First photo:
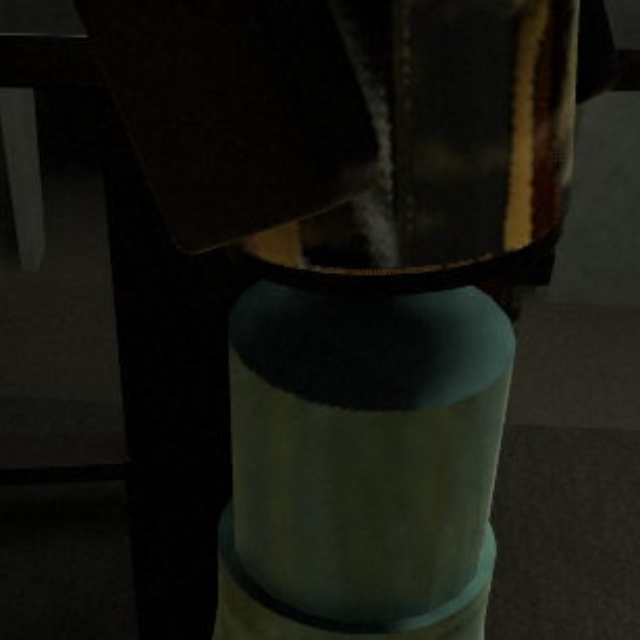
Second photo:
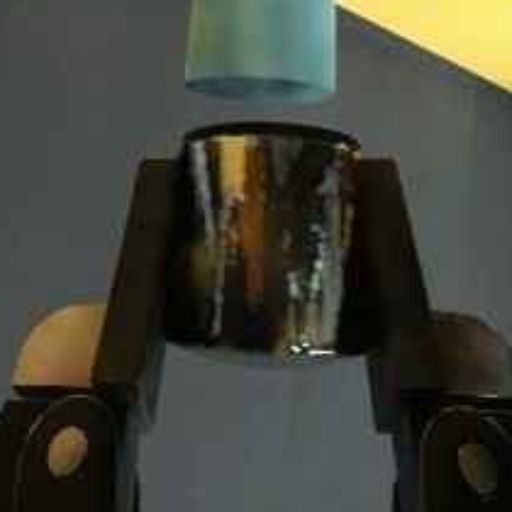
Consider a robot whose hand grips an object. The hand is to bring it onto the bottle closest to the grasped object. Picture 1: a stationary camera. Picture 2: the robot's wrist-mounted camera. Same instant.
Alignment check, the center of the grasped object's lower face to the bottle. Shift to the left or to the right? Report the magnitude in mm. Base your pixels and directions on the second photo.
left, 2.8 mm

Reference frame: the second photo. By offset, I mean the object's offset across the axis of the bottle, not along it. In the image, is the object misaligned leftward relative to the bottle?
No

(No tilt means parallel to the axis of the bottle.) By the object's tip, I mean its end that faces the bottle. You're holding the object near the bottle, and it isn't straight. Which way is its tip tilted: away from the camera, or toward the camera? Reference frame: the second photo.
away

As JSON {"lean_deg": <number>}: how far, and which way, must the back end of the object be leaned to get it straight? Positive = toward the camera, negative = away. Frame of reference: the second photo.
{"lean_deg": -10.3}

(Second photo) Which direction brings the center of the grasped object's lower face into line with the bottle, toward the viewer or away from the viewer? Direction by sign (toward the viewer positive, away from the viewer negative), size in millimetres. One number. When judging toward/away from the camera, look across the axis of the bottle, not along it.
-0.3
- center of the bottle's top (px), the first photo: (372, 326)
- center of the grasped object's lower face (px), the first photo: (393, 228)
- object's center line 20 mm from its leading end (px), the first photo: (380, 25)
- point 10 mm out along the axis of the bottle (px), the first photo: (378, 243)
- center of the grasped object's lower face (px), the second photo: (270, 145)
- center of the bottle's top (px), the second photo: (258, 92)
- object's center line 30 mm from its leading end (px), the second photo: (264, 319)
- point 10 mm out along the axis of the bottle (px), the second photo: (256, 141)
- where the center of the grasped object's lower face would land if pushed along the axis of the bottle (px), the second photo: (271, 92)
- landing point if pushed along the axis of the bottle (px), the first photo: (385, 316)
